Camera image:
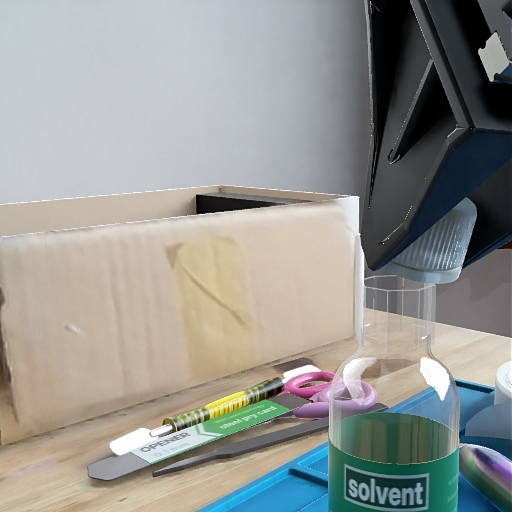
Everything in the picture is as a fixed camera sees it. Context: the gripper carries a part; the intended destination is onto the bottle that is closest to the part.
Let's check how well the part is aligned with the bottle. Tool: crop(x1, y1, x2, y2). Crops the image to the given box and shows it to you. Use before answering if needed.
crop(312, 180, 512, 380)
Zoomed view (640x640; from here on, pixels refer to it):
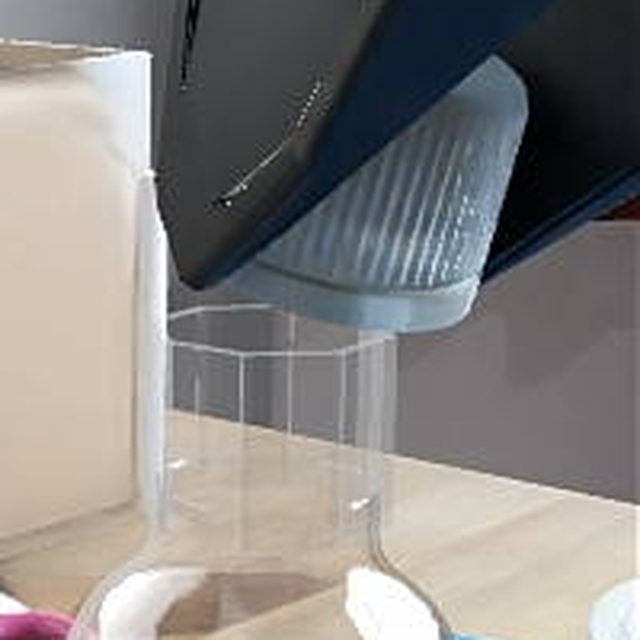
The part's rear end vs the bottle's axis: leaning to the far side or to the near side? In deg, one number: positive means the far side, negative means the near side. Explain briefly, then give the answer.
If it were straight, the part would be seen about 79° from end-on
It's seen about 70° from end-on
Its rear end leans 79 - 70 = 9° to the near side, so its bottom points to the far side
Final answer: -9
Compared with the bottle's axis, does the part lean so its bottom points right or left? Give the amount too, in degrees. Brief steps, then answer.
Bottom at (317, 263)
10 mm back along its center line: (342, 174)
If it were straight, that would be at (319, 167)
The difference has a component of 23.1 px right
At about 10.01 px/mm, that's 23.1 / 10.01 = 2.3 mm
Its rear end leans asin(2.3 / 10) = 13° that way, so its bottom points left
Final answer: 13° left
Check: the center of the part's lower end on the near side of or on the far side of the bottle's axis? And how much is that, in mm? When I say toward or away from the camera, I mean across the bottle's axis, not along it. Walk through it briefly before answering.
Bottom at (317, 263), bottle at (267, 329)
Gap along the axis ≈ 7.8 mm
Pushed straight on, it lands at (315, 337)
Its miss has a component of 7.2 px to the near side
Scale that way ≈ 2.01 px/mm
Offset = 7.2 / 2.01 = 3.6 mm
Final answer: 3.6 mm to the near side
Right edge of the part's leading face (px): (470, 300)
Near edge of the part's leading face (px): (311, 319)
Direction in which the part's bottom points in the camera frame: [-0.18, 0.91, 0.38]
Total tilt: 17°
